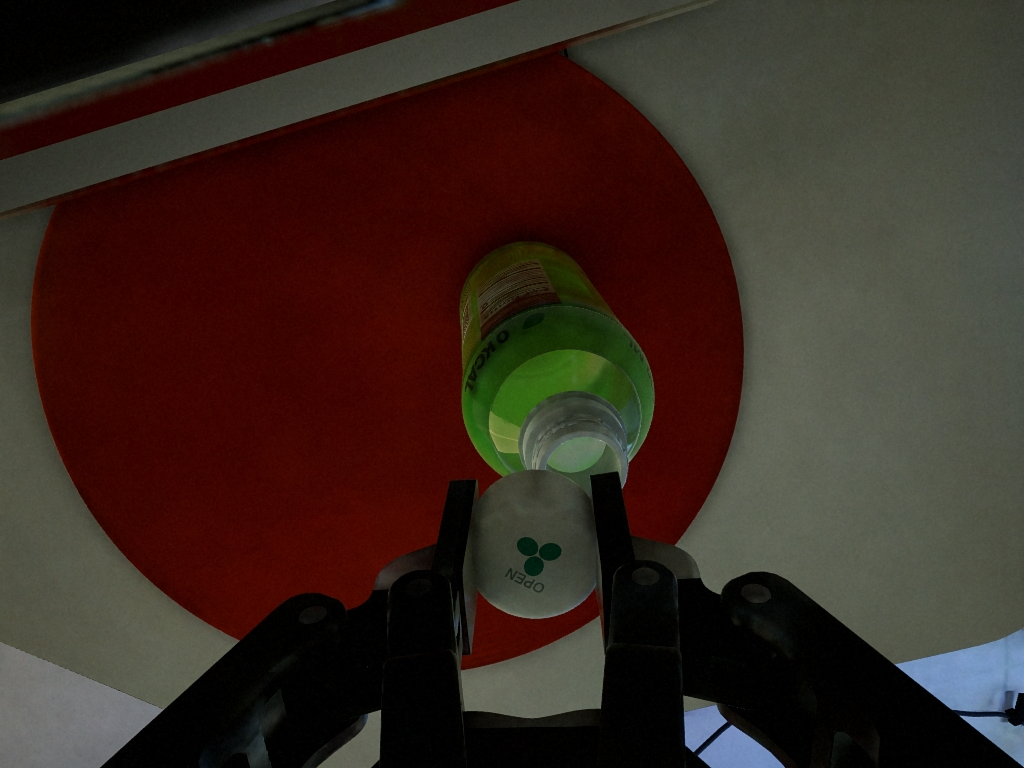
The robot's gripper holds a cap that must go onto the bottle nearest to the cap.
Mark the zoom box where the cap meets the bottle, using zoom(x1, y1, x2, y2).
zoom(400, 320, 790, 710)
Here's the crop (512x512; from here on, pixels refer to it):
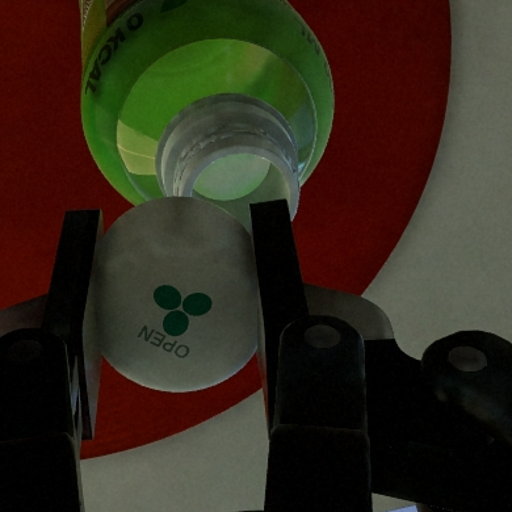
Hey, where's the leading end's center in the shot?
(177, 268)
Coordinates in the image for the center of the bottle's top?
(240, 200)
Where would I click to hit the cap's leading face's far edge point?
(196, 338)
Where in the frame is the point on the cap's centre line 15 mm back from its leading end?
(177, 311)
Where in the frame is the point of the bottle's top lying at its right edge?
(298, 185)
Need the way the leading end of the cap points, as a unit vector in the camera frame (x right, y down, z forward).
[0.02, -0.31, 0.95]
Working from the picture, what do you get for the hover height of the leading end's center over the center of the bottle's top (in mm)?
27.8 mm
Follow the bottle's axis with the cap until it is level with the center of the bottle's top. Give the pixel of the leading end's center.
(165, 202)
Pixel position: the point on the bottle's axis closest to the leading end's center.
(262, 265)
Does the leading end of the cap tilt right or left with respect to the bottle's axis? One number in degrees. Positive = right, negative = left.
5
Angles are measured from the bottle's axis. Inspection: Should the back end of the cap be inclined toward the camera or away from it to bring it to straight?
The back end should be inclined 2° away from the camera.
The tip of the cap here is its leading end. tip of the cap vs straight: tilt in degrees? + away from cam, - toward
+2°
